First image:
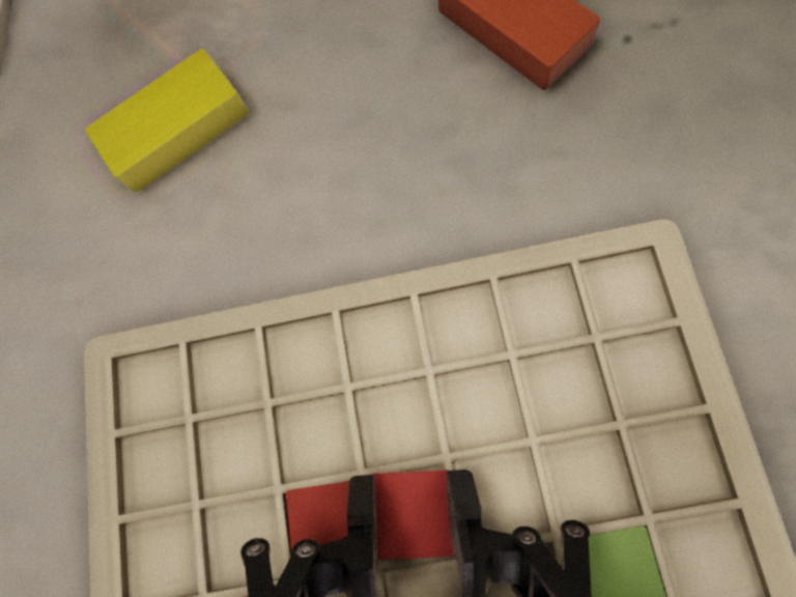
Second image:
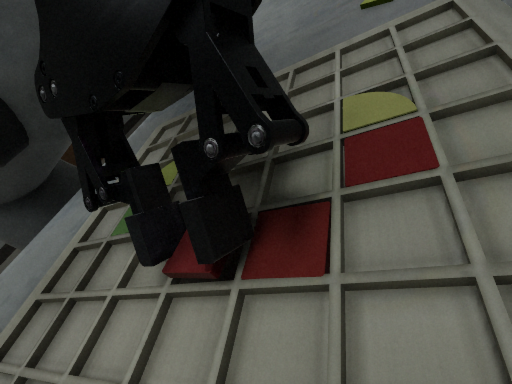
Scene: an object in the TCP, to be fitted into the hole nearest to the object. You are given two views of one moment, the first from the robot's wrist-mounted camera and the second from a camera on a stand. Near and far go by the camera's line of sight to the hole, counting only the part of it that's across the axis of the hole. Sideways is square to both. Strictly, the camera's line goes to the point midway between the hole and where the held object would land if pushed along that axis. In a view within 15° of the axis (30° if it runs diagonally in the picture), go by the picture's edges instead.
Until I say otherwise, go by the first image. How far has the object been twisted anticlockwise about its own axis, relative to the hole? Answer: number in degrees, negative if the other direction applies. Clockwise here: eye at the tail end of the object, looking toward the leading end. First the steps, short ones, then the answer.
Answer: Across its leading end, its midline runs from [372, 514] to [451, 511]
Matched to the hole, that would run from [372, 520] to [450, 504]
So it's rolled about 8° clockwise
=> -8
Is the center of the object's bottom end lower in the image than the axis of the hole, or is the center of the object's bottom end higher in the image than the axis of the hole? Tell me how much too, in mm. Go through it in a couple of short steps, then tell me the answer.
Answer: Leading end at [411, 512], hole at [412, 511]
Gap along the axis ≈ 2.4 mm
Pushed straight in, it lands at [412, 511]
Its miss has a component of 0.2 px toward the top of the picture
Scale that way ≈ 3.25 px/mm
Offset = 0.2 / 3.25 = 0.1 mm
=> 0.1 mm higher
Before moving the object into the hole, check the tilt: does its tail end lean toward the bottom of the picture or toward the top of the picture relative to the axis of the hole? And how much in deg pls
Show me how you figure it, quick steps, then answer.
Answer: Leading end at [411, 512]
10 mm back along its center line: [413, 517]
If it were straight, that would be at [409, 517]
The difference has a component of 0.5 px toward the top of the picture
At about 3.5 px/mm, that's 0.5 / 3.5 = 0.1 mm
Its tail end leans asin(0.1 / 10) = 1° that way, so its leading end points toward the bottom of the picture
=> 1° up
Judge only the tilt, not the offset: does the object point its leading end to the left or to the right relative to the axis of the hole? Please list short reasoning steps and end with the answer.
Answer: Leading end at [411, 512]
10 mm back along its center line: [413, 517]
If it were straight, that would be at [409, 517]
The difference has a component of 3.9 px to the right
At about 3.26 px/mm, that's 3.9 / 3.26 = 1.2 mm
Its tail end leans asin(1.2 / 10) = 7° that way, so its leading end points to the left
=> left
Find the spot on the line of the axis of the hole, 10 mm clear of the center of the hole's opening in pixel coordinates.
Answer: [409, 516]
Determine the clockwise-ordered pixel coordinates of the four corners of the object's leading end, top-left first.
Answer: [371, 472], [448, 469], [454, 554], [373, 558]
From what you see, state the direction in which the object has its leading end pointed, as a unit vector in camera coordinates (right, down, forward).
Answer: [-0.01, 0.26, 0.97]
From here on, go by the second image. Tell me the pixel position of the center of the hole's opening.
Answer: [212, 247]
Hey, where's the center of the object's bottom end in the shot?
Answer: [208, 244]
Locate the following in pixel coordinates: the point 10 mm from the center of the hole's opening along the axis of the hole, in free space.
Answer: [195, 230]
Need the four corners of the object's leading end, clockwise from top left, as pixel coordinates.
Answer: [200, 218], [247, 210], [218, 278], [168, 277]
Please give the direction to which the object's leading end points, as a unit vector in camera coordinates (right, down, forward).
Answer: [0.57, 0.65, 0.51]
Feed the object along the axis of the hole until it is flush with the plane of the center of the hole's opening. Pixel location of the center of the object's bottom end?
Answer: [211, 247]
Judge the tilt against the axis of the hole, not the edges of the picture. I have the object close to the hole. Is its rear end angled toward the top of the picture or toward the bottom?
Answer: Bottom
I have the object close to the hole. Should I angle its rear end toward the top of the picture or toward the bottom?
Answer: Top
